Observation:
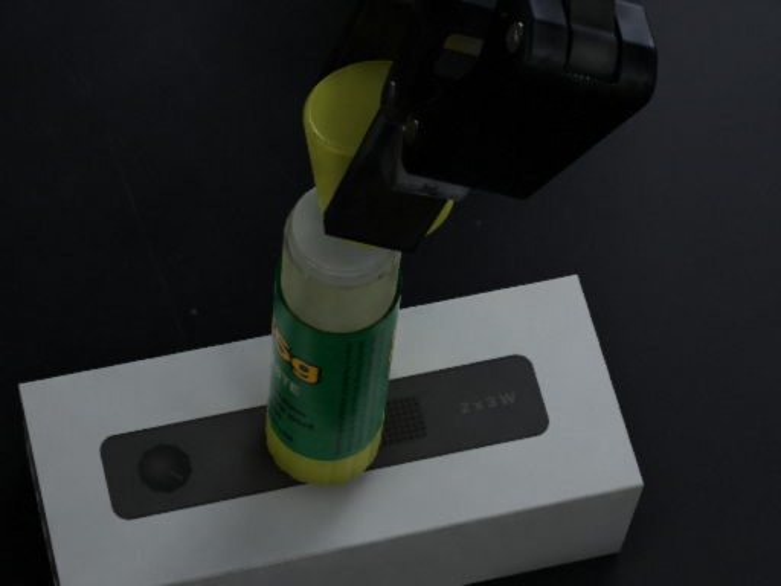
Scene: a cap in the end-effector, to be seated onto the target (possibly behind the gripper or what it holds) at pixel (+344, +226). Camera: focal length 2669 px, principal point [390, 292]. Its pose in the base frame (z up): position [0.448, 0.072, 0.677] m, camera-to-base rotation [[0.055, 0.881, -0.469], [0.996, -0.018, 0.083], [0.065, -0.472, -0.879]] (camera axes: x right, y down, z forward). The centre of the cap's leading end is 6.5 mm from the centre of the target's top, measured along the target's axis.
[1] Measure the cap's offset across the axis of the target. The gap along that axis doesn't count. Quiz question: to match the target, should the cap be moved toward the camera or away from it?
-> Toward it
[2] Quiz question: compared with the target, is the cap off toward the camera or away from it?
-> Away from it
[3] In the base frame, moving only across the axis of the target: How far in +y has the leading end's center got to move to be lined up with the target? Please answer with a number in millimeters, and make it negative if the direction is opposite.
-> -9.4
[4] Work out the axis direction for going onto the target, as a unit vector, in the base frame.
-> [0.00, 0.00, -1.00]
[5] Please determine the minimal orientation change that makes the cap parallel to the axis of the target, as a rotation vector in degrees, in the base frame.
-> [-10, 15, 0]
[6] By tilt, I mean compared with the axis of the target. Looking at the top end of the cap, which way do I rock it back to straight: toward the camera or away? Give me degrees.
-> Toward the camera, 13°
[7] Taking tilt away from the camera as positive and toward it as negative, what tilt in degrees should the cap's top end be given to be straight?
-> -13°
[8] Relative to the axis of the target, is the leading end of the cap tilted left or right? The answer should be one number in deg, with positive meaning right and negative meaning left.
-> 12
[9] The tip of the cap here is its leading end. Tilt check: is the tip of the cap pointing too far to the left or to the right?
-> right
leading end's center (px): [387, 199]
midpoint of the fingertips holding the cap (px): [359, 174]
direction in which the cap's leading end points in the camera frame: [0.12, 0.67, 0.73]
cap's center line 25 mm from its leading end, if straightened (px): [394, 140]
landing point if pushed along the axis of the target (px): [385, 213]
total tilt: 18 degrees
